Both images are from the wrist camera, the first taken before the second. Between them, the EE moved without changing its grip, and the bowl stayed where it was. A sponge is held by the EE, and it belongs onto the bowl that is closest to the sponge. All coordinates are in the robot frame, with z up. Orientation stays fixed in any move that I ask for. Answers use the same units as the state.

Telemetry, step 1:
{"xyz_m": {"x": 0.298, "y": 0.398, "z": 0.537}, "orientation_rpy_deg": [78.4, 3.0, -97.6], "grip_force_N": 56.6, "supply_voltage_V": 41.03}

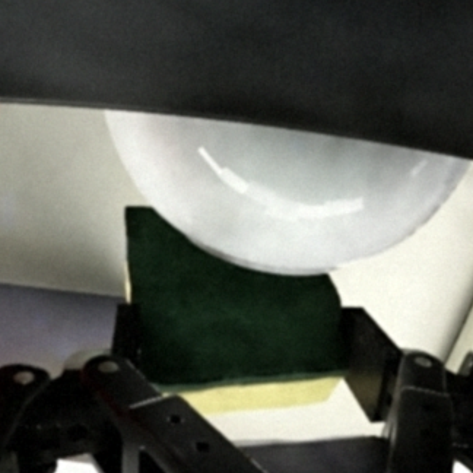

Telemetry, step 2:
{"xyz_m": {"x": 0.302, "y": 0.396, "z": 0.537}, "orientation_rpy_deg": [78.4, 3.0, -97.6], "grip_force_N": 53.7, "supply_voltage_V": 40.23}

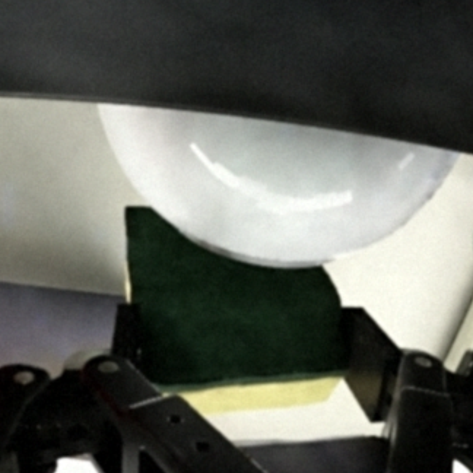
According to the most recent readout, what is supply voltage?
40.23 V
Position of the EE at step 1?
{"x": 0.298, "y": 0.398, "z": 0.537}
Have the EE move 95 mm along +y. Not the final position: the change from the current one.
{"x": 0.000, "y": 0.095, "z": 0.000}
